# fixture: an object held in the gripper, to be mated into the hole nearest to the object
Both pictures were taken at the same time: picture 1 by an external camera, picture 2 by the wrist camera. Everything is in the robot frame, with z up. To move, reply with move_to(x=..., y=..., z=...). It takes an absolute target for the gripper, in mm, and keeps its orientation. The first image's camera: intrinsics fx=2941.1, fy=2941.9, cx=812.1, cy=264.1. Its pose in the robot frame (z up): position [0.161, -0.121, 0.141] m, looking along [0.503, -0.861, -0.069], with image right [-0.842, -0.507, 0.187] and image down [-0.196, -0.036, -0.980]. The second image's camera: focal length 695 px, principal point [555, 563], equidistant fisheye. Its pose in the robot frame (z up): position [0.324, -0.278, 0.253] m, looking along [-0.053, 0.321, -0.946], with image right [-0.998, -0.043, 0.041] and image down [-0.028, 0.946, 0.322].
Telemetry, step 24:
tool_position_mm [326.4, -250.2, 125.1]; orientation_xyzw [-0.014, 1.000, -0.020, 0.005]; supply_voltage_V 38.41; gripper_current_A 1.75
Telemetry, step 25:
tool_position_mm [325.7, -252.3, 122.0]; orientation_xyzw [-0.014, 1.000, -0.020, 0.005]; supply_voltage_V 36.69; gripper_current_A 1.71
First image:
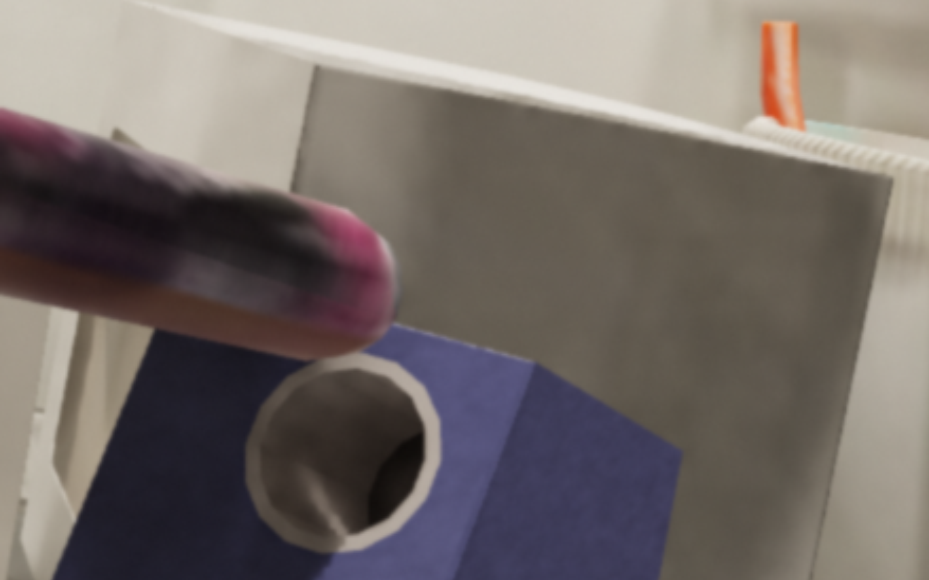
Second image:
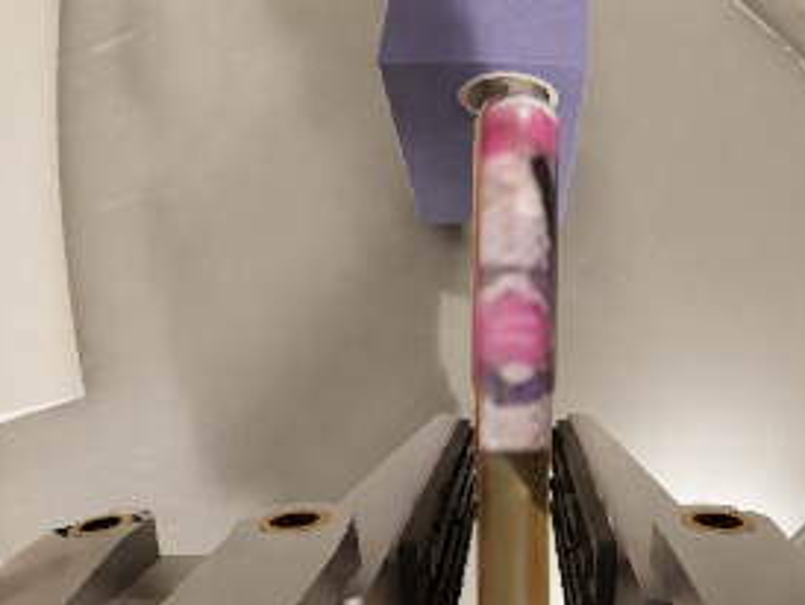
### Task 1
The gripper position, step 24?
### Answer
[326.4, -250.2, 125.1]
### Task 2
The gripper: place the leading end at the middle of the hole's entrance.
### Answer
move_to(x=328.4, y=-259.3, z=106.4)
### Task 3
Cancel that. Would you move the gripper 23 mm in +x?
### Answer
move_to(x=348.7, y=-252.3, z=122.0)
